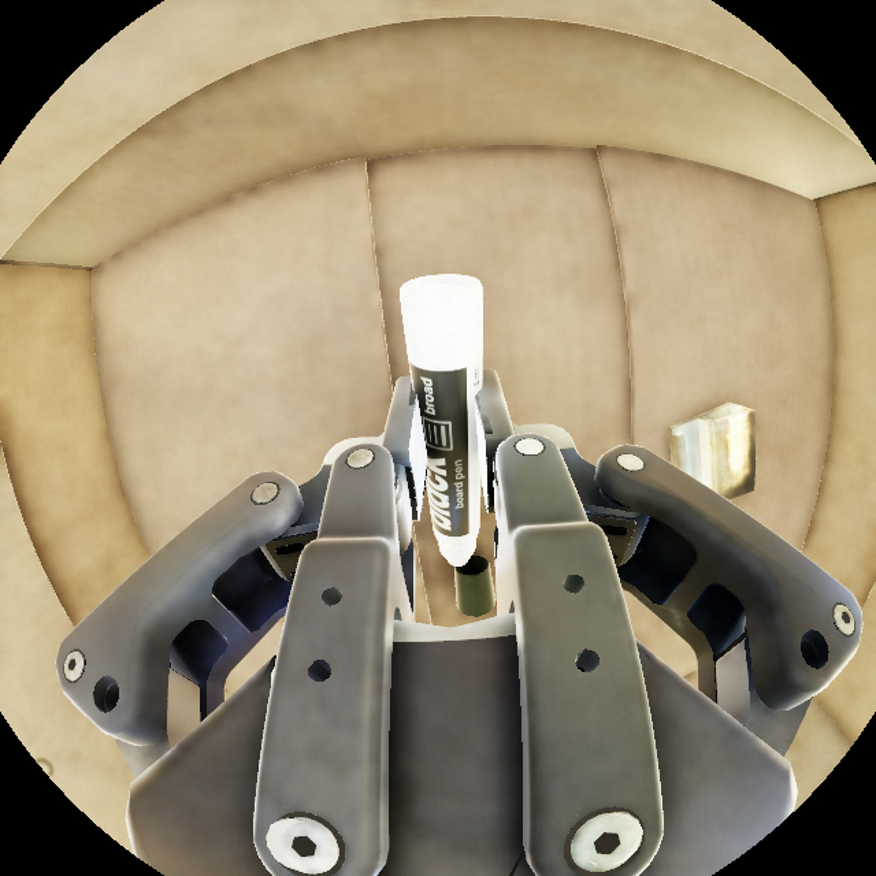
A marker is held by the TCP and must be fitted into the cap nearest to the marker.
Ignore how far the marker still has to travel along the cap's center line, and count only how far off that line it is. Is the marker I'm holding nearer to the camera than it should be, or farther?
It's nearer than it should be.
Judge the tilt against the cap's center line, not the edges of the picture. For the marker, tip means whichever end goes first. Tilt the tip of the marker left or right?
Right
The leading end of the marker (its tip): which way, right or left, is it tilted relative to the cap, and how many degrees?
Left, 2.9°
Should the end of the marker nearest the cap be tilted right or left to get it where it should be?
right
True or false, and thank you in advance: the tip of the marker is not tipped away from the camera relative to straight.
False
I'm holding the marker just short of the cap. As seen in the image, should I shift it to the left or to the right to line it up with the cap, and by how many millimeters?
To the right, 5 mm
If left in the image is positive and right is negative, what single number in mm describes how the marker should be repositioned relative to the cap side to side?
-5 mm
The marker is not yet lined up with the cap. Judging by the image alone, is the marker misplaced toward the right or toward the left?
Toward the left
